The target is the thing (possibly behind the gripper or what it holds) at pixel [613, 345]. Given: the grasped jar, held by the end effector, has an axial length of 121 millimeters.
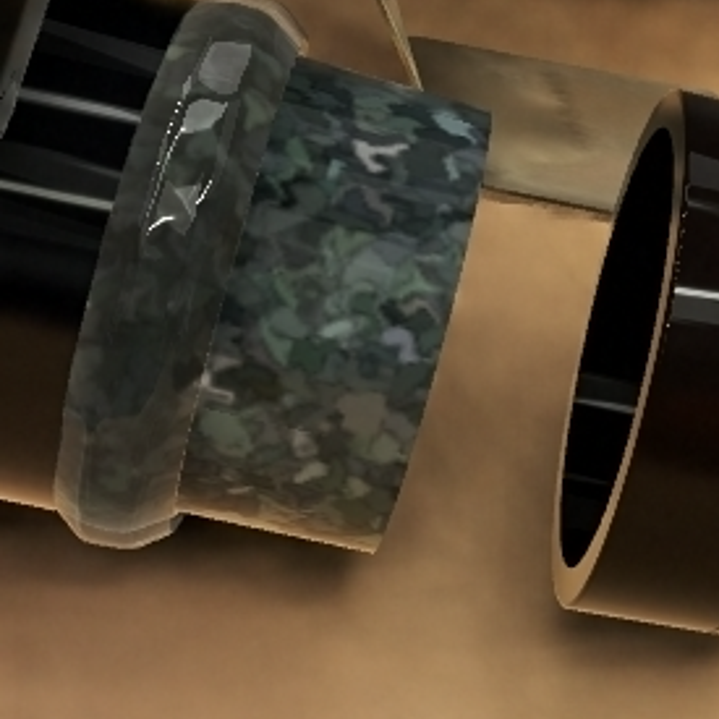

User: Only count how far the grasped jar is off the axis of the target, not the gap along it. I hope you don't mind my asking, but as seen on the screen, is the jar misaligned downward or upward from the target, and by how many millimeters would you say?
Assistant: Downward, 2.0 mm
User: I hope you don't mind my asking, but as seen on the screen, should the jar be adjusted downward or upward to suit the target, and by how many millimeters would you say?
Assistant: Upward, 2.0 mm
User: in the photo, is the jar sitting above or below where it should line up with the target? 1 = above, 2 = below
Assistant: 2
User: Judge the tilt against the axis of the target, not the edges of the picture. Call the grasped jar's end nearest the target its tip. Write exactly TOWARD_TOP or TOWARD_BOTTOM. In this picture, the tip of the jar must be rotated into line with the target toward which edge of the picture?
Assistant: TOWARD_TOP
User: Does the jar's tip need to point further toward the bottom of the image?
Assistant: No
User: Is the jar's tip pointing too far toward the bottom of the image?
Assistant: Yes
